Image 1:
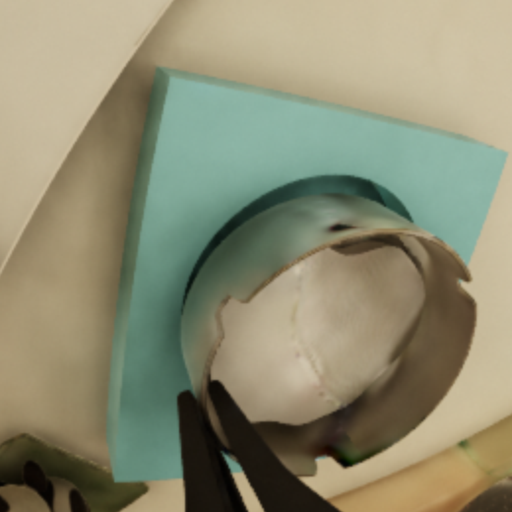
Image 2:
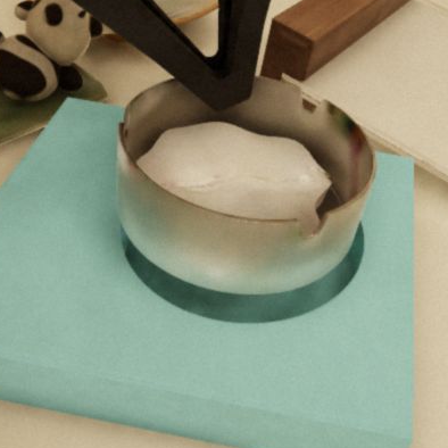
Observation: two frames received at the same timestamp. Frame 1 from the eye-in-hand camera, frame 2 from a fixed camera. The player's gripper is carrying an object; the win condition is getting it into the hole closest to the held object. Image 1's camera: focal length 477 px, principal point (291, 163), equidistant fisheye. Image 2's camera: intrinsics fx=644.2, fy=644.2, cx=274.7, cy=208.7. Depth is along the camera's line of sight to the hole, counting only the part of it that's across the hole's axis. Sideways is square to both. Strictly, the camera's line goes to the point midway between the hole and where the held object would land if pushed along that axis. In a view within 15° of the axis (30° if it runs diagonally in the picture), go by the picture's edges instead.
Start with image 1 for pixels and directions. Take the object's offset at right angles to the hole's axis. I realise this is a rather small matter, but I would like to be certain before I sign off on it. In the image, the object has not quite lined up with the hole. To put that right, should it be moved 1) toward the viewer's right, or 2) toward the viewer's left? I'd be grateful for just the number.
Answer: 1
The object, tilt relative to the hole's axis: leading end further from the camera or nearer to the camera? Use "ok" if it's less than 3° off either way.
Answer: Further
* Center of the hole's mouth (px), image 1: (312, 299)
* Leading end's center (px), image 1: (310, 316)
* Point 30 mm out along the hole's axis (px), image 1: (360, 356)
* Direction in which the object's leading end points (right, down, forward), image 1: [-0.36, -0.23, 0.90]
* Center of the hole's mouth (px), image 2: (244, 225)
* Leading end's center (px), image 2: (237, 208)
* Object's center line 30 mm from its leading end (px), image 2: (250, 136)
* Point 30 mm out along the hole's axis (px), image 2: (250, 157)
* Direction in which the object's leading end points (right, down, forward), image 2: [-0.18, 0.76, 0.63]
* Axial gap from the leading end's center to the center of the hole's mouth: 5.0 mm
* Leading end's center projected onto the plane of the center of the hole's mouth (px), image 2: (236, 219)
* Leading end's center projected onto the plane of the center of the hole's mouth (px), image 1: (304, 308)
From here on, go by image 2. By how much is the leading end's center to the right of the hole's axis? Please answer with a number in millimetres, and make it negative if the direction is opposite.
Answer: -2.8
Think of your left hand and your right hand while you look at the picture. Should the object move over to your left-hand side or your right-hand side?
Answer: It should move over to the right-hand side.
